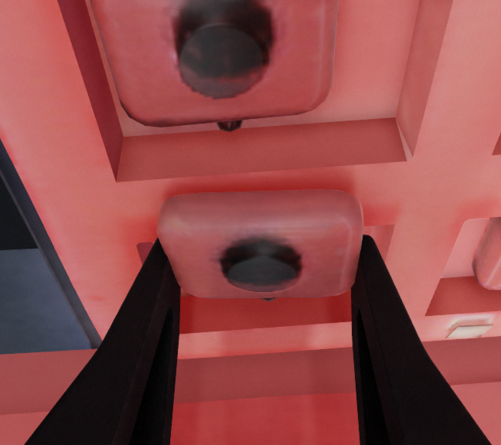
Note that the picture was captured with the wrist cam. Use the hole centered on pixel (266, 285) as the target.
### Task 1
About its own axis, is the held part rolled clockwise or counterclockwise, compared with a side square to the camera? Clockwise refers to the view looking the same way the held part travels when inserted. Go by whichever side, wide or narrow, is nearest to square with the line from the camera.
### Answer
Counterclockwise

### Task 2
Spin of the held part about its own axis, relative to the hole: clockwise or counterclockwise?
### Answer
Counterclockwise

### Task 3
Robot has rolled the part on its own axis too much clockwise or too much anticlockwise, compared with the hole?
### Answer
anticlockwise

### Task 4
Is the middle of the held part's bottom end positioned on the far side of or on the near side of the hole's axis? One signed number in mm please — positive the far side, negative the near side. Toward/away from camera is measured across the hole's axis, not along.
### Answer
-32

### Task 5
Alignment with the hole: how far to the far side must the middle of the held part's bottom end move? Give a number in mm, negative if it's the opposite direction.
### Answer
32

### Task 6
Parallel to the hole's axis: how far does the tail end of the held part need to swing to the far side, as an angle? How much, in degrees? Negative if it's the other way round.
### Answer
-5

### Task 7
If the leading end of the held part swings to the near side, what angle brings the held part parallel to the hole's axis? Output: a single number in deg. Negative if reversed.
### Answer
-5

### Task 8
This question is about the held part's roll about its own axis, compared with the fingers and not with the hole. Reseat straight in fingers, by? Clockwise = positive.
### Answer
+3°

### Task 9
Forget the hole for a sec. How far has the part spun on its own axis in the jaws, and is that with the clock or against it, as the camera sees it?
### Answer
3 degrees against the clock
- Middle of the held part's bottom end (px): (262, 232)
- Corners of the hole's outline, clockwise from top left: (134, 242), (396, 223), (369, 320), (163, 334)
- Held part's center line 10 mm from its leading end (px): (262, 273)
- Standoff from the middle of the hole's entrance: 6 mm
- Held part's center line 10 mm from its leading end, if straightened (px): (266, 271)
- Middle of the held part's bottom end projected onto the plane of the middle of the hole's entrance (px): (260, 211)
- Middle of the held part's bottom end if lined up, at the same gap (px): (268, 305)
